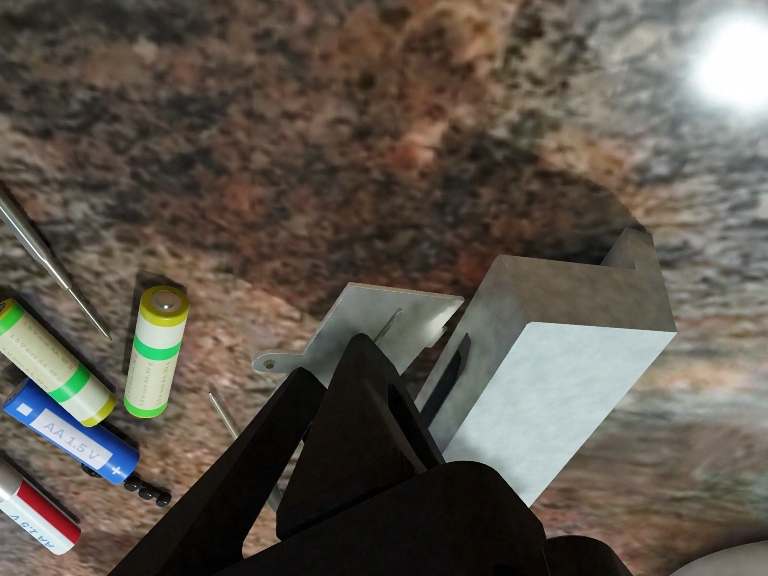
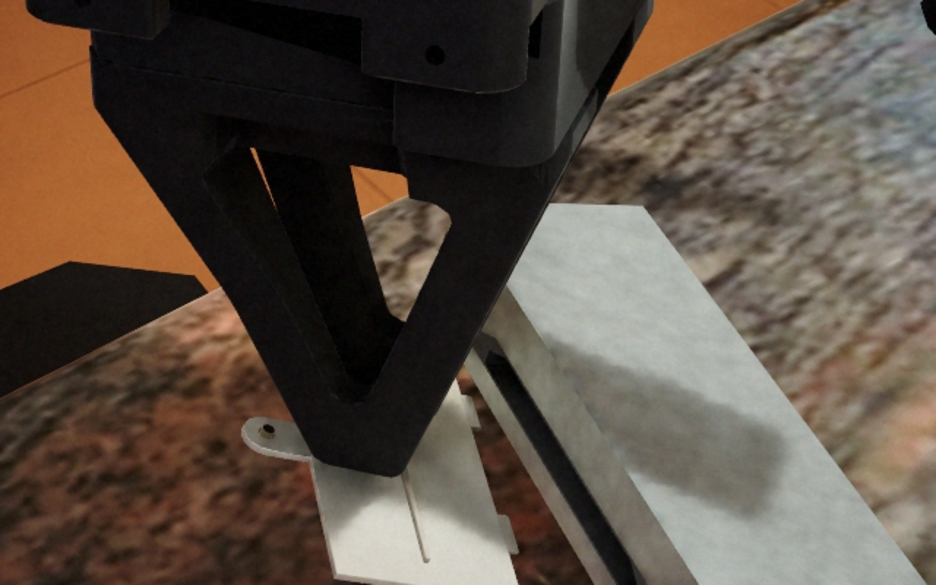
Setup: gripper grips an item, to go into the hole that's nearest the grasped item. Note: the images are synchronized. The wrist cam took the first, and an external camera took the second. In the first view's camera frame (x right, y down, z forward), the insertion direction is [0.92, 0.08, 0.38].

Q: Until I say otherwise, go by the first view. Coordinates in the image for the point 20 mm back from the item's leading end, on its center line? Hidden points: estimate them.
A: (344, 365)
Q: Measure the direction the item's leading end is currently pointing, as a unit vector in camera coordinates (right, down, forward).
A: [0.84, 0.11, 0.54]
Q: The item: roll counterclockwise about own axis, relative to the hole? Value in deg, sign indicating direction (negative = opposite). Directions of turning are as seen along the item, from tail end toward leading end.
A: -4
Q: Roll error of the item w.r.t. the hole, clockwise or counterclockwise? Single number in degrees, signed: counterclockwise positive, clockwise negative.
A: -4
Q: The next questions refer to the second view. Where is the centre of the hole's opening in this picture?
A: (559, 466)
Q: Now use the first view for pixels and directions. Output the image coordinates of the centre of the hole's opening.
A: (417, 431)
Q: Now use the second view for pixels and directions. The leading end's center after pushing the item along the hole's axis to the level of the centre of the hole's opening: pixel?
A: (511, 472)
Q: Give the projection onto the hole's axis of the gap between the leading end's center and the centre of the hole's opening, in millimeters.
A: 3.3 mm
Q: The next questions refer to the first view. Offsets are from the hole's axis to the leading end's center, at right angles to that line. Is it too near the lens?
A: Yes
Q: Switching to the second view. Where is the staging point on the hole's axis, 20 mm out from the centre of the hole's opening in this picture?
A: (447, 470)
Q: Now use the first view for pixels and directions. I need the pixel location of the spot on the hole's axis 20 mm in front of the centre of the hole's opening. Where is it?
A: (345, 431)
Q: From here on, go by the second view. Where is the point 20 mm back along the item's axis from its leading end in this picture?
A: (382, 454)
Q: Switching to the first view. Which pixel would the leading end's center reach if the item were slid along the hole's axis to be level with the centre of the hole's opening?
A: (422, 370)
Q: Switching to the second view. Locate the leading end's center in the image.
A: (494, 472)
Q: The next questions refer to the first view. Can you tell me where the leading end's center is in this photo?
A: (410, 370)
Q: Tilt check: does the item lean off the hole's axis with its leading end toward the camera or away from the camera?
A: Away
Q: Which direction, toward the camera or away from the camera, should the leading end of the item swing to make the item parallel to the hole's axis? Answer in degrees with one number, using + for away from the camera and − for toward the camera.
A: -10
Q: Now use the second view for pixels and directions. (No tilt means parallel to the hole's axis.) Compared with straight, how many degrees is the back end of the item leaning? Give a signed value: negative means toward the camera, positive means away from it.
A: +2°
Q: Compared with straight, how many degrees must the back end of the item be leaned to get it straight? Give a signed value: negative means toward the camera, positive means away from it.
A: -2°
